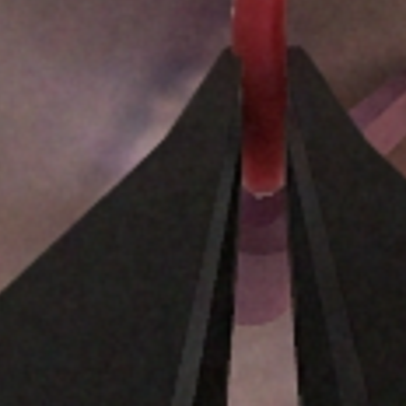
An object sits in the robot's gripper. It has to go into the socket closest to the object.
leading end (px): [262, 187]
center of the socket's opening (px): [255, 202]
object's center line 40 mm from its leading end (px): [262, 8]
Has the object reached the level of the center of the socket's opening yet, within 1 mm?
no
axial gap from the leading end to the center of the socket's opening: 10 mm
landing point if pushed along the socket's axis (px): [256, 226]
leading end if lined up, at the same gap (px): [261, 164]
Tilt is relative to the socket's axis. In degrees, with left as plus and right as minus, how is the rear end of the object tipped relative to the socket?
+6°
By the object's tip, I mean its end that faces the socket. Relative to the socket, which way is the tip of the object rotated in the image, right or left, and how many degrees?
Right, 6 degrees
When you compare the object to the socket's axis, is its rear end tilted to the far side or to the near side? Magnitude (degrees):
near side, 4°
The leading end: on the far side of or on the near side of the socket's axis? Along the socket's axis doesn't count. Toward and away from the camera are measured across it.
near side
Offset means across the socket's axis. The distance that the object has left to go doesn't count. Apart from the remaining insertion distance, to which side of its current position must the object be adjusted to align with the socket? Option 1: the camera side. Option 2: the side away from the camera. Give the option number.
2
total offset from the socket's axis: 5 mm
